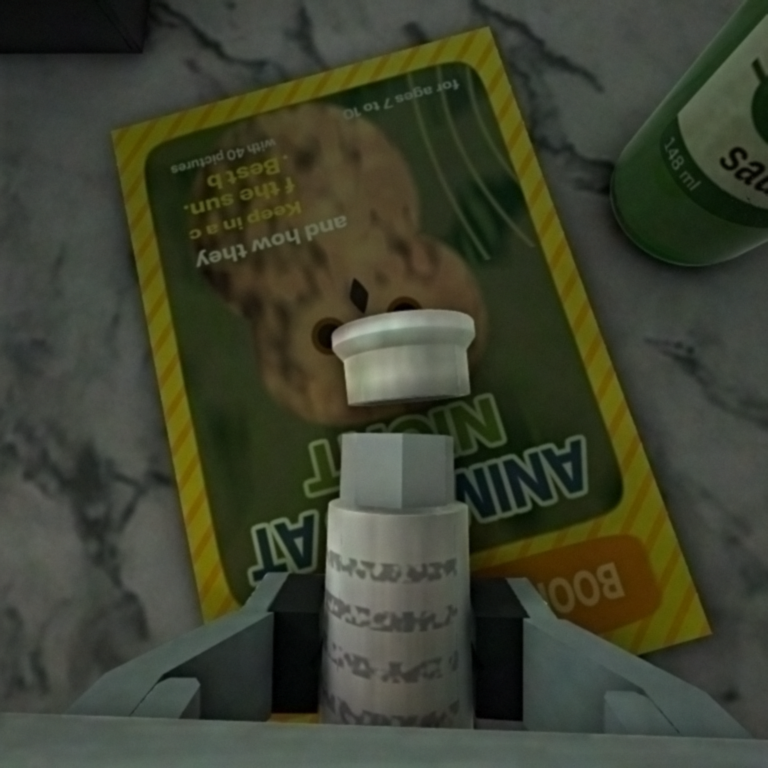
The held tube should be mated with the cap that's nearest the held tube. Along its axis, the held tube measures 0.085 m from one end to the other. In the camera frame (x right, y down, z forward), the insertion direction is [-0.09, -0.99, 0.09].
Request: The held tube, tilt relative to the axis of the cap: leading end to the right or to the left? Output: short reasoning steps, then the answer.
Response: Leading end at [398, 435]
50 mm back along its center line: [395, 699]
If it were straight, that would be at [421, 682]
The difference has a component of 25.9 px to the left
At about 5.07 px/mm, that's 25.9 / 5.07 = 5.1 mm
Its back end leans asin(5.1 / 50) = 6° that way, so its leading end points to the right
So: Right
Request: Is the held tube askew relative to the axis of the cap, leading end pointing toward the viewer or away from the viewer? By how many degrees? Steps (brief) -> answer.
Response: Leading end at [398, 435]
50 mm back along its center line: [395, 699]
If it were straight, that would be at [421, 682]
The difference has a component of 17.8 px toward the viewer
At about 3.88 px/mm, that's 17.8 / 3.88 = 4.6 mm
Its back end leans asin(4.6 / 50) = 5° that way, so its leading end points away from the viewer
So: Away, 5°
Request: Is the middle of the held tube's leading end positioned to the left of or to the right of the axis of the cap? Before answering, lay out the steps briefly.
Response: Leading end at [398, 435], cap at [408, 400]
Gap along the axis ≈ 7.6 mm
Pushed straight in, it lands at [394, 400]
Its miss has a component of 14.0 px to the left
Scale that way ≈ 4.39 px/mm
Offset = 14.0 / 4.39 = 3.2 mm
So: Left
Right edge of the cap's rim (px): [462, 395]
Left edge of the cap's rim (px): [355, 405]
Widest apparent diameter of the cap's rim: 107 px
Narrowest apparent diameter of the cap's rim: 5 px
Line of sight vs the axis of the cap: 88°
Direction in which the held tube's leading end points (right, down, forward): [0.02, -0.98, 0.18]
